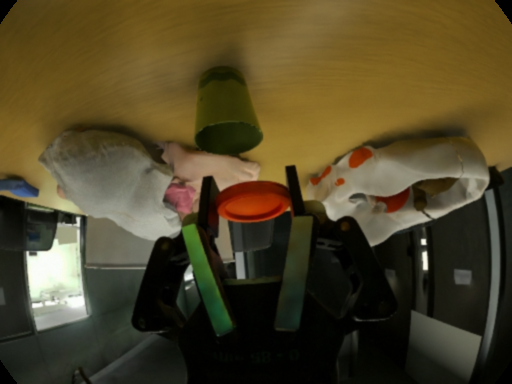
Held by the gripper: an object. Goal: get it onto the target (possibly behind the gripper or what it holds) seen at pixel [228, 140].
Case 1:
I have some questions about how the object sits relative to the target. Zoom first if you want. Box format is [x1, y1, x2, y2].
[110, 90, 310, 290]
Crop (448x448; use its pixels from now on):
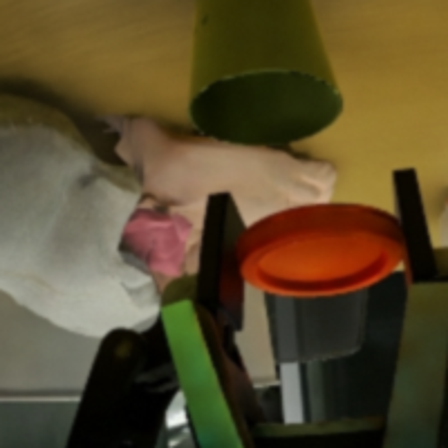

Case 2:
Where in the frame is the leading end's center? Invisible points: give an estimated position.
(320, 246)

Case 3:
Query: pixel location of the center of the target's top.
(265, 113)

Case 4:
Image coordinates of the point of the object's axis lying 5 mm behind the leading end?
(322, 261)

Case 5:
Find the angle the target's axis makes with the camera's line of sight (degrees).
62 deg

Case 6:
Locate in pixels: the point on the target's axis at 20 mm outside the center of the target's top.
(268, 179)

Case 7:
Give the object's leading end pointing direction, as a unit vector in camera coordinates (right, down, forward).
[-0.10, -0.88, 0.46]

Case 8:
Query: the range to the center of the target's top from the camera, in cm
13.7 cm

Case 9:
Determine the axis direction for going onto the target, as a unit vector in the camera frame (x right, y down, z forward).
[-0.08, -0.97, 0.23]

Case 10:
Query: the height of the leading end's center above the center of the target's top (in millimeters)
35.4 mm

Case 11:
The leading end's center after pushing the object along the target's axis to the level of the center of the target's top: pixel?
(312, 139)

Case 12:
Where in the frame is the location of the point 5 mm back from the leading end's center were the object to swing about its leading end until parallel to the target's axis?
(322, 262)

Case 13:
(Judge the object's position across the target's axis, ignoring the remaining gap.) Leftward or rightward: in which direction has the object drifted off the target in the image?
Rightward

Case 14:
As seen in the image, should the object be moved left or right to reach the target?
Left

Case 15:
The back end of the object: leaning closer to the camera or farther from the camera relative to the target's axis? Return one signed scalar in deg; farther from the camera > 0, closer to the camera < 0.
-14

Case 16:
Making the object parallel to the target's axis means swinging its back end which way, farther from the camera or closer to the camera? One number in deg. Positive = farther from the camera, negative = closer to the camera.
14

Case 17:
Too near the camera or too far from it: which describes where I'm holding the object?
Too far from it.
